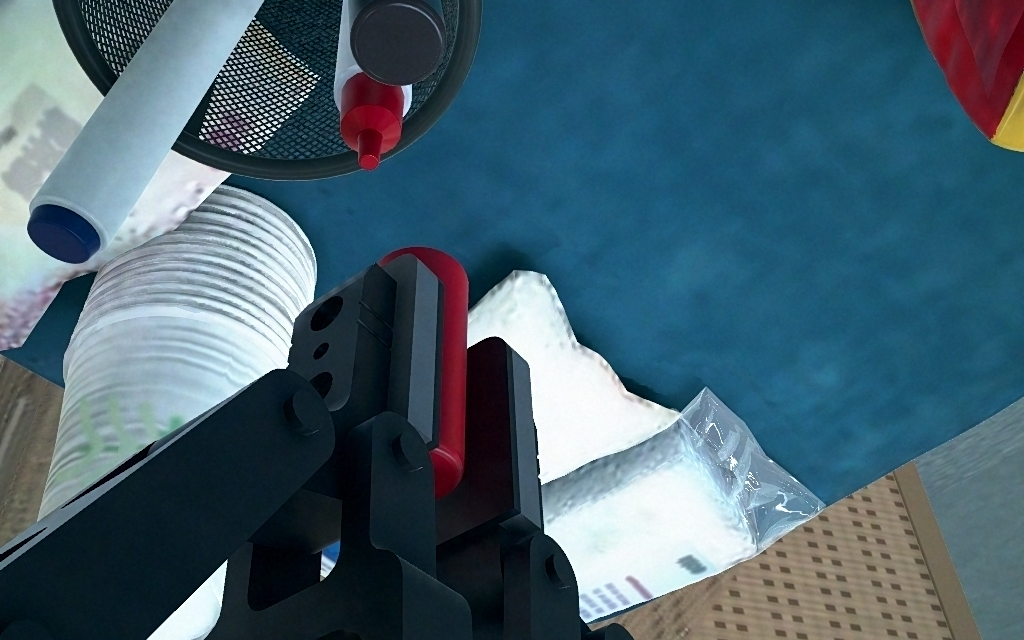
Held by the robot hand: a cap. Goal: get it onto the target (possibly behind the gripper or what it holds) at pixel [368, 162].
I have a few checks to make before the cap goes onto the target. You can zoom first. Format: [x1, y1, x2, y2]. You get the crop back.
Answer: [290, 120, 540, 370]
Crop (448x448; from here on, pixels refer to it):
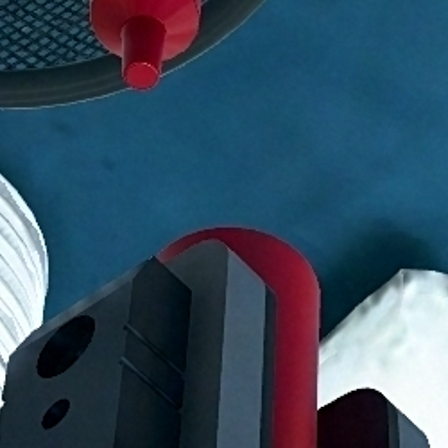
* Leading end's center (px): (230, 295)
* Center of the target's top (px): (141, 76)
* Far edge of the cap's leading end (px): (224, 362)
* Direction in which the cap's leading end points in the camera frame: [-0.05, -0.67, 0.74]
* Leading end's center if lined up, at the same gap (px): (120, 272)
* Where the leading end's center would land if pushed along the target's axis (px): (238, 99)
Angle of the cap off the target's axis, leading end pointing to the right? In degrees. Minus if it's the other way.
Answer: -1
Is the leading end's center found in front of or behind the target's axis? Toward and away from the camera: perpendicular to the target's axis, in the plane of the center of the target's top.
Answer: Behind
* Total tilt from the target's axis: 1°
